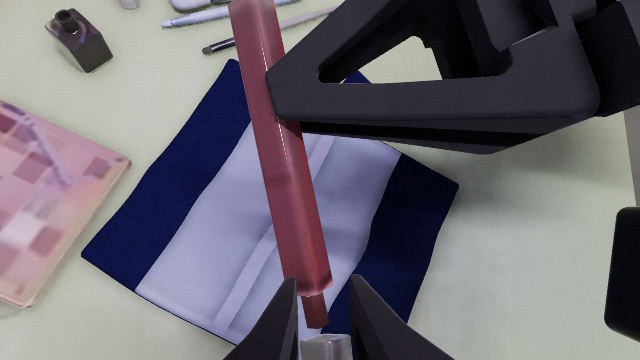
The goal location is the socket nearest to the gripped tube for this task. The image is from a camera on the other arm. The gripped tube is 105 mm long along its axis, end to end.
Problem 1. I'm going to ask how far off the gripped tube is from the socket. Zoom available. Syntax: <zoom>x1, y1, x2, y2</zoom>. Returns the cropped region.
<zoom>250, 210, 400, 360</zoom>
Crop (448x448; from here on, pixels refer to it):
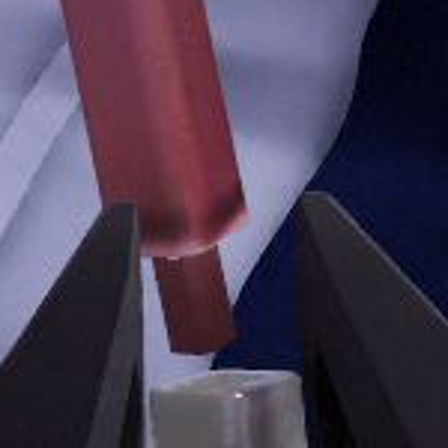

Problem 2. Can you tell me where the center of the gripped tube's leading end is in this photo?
(203, 341)

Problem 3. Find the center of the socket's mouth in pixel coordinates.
(225, 379)

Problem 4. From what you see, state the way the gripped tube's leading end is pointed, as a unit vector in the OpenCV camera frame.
[0.20, 0.98, -0.02]

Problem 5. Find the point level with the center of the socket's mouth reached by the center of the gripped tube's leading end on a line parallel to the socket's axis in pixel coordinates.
(205, 369)

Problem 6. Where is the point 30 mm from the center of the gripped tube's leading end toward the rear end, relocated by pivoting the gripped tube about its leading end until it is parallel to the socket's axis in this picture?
(182, 59)

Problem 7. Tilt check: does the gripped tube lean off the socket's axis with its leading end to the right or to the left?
Right

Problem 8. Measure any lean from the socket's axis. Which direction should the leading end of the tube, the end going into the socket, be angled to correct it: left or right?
left

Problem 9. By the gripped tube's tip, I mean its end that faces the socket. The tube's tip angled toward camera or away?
away

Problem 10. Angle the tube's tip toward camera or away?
toward

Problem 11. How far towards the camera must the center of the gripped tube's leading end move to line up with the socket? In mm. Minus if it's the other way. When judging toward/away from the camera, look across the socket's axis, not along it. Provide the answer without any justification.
+8

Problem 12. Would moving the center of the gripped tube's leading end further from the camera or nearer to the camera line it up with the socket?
Nearer
